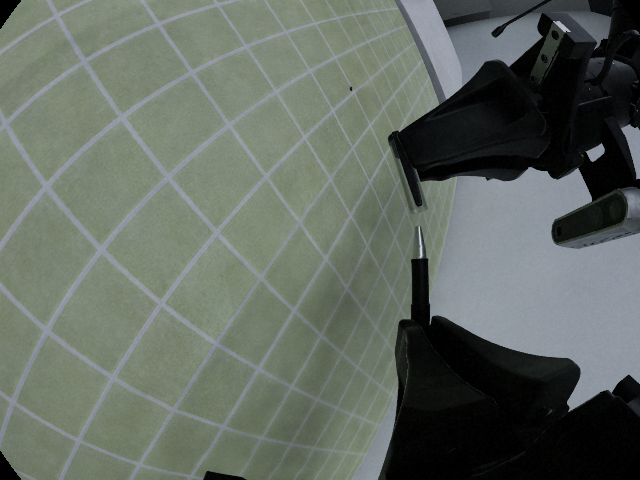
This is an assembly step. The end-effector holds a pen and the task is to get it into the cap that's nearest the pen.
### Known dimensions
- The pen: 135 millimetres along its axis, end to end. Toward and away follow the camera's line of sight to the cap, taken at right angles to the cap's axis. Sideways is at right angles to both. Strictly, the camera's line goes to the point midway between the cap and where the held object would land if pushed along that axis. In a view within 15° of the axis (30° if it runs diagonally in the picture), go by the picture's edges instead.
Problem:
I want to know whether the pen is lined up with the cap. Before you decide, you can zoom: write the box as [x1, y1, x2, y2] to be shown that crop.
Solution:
[370, 180, 490, 300]
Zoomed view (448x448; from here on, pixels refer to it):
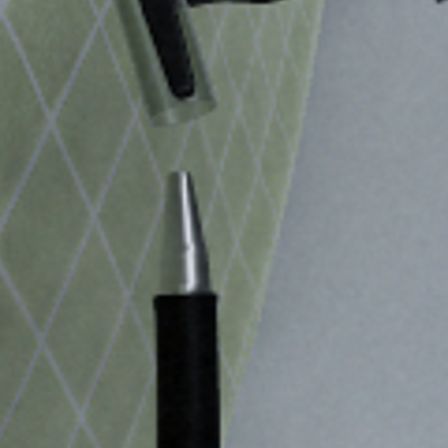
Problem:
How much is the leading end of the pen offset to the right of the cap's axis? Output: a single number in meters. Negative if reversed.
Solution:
-0.0026
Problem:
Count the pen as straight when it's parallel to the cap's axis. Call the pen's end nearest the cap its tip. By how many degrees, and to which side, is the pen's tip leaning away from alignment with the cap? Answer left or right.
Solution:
11 degrees, right
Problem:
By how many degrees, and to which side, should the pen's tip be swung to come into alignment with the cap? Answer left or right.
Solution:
11 degrees, left
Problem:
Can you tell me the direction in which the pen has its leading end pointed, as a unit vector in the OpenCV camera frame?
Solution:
[-0.02, -0.99, 0.10]
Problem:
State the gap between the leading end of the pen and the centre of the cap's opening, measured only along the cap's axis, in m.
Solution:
0.0078 m
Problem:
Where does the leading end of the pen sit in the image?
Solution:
(178, 173)
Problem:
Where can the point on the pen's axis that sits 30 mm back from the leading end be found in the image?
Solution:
(187, 410)
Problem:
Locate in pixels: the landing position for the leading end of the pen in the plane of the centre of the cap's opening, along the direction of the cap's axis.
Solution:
(163, 115)
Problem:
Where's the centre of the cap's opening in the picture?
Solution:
(183, 113)
